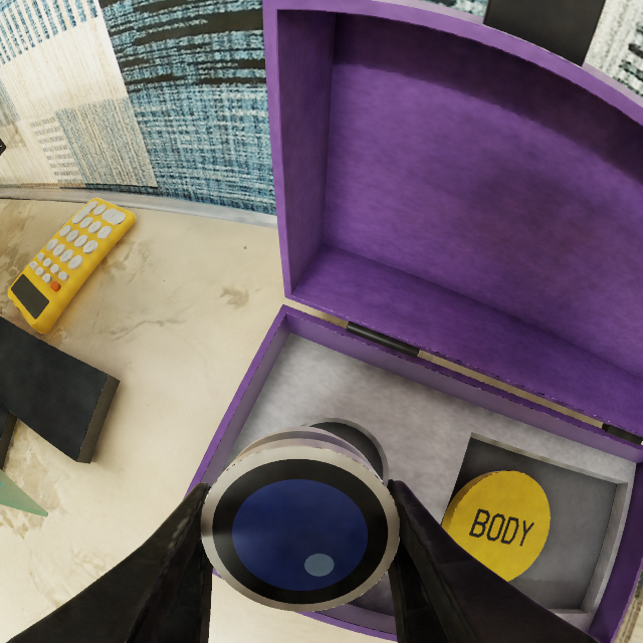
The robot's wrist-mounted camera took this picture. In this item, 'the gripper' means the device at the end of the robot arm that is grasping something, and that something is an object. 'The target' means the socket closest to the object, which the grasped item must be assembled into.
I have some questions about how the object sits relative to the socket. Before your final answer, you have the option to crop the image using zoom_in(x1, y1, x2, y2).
zoom_in(170, 280, 490, 600)
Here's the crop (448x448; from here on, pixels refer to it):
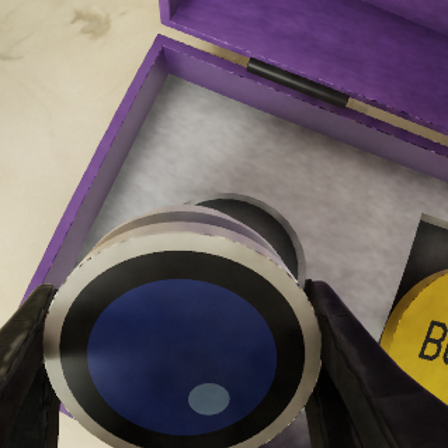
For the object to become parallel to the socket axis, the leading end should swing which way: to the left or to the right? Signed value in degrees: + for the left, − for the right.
-2
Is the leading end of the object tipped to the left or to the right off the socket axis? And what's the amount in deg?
2° left
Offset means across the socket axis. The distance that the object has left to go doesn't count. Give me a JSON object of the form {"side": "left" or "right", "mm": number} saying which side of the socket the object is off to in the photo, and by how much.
{"side": "left", "mm": 12}
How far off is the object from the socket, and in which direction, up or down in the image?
4 mm down
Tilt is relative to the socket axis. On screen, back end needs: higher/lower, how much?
Higher, 17°
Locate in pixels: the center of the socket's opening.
(224, 271)
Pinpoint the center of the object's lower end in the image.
(185, 287)
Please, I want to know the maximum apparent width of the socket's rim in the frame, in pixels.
163
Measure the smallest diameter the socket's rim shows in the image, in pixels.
156
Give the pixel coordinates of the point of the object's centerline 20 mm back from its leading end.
(184, 313)
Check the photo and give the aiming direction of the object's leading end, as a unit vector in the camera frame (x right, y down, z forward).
[-0.04, 0.16, 0.99]
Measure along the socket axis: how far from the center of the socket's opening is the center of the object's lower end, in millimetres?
Can't tell exactly when looking along the axis: about 18 to 35 mm. A look from the side would help.
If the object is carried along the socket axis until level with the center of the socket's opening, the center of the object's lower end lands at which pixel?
(190, 283)
